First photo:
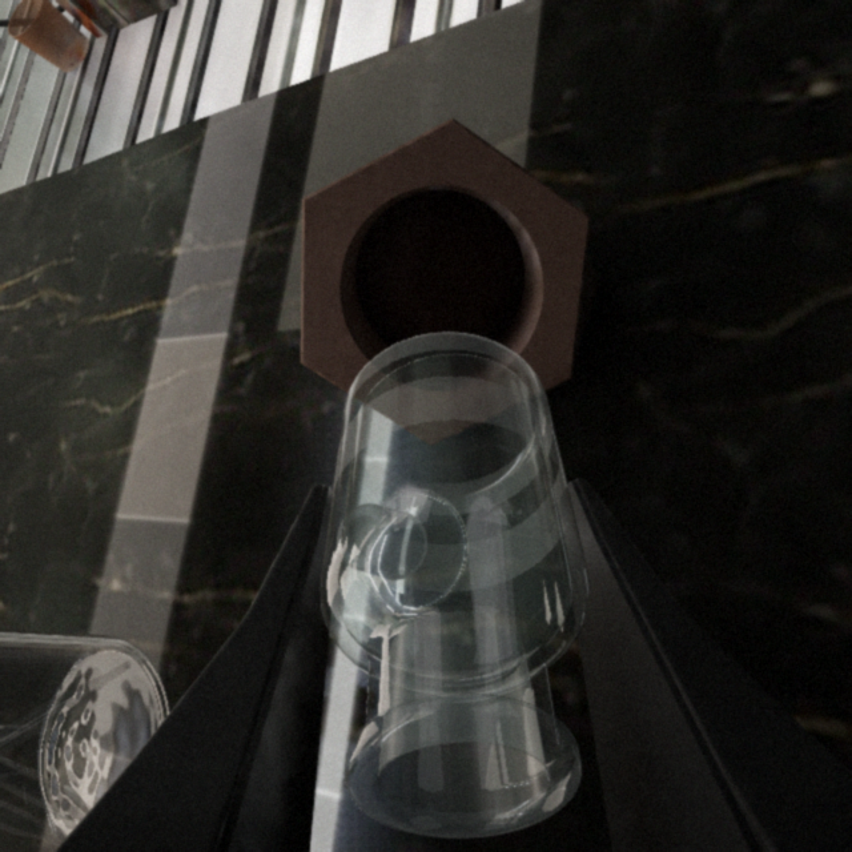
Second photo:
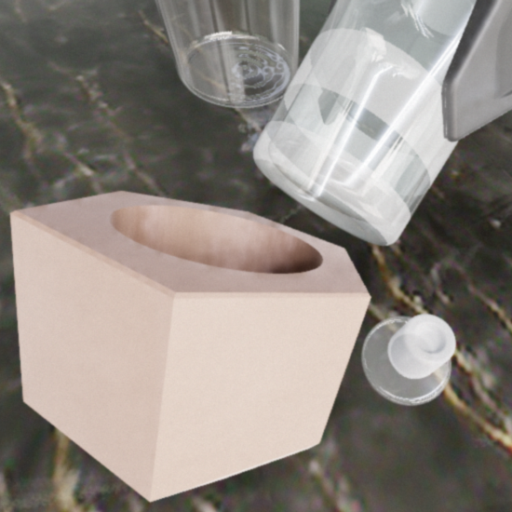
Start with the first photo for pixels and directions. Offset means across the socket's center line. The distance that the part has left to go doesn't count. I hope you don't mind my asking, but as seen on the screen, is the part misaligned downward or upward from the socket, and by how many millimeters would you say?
Downward, 25.1 mm
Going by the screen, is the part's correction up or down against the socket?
The correction is up on the screen.
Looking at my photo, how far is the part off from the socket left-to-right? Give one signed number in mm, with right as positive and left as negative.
+0.9 mm
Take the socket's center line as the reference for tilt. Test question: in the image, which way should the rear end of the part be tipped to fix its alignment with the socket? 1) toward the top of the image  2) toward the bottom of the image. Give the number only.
1
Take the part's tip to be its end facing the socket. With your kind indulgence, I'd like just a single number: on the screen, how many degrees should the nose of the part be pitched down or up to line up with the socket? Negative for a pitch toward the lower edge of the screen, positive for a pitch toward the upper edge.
-22°
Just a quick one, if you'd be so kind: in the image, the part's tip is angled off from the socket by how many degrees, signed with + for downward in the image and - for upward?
-22°
